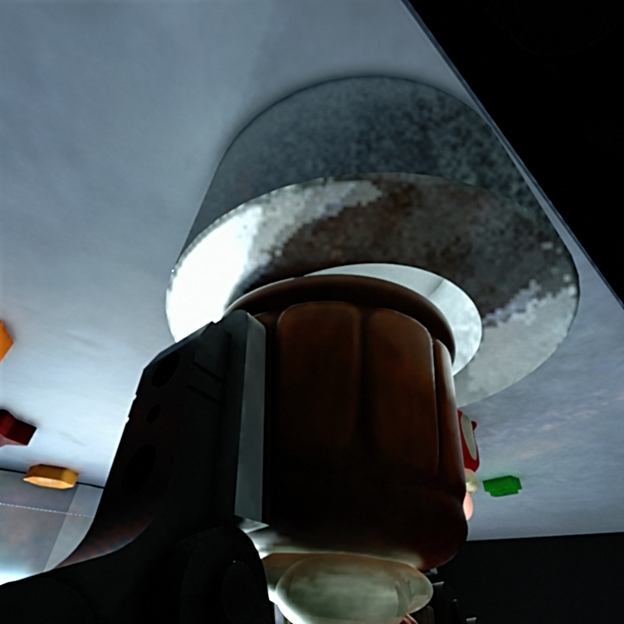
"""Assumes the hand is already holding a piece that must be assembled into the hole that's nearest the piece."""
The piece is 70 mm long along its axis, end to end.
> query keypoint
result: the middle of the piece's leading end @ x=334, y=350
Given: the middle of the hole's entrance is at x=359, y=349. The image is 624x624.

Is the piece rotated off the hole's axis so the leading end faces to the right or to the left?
Right

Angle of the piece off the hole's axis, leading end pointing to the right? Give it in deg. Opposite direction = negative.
2

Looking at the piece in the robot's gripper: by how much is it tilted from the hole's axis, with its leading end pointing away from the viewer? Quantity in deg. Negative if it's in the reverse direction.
-2

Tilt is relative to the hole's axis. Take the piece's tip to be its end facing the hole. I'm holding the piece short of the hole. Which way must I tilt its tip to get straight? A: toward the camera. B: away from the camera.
B

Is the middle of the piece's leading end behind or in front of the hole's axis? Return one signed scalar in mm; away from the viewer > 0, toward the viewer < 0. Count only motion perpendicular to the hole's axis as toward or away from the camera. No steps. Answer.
-3.0
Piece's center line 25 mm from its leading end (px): x=330, y=442
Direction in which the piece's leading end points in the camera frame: [0.07, -0.79, 0.61]
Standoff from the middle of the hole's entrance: 2.2 mm
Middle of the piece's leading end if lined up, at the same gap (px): x=359, y=356
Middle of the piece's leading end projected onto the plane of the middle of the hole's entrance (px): x=334, y=344
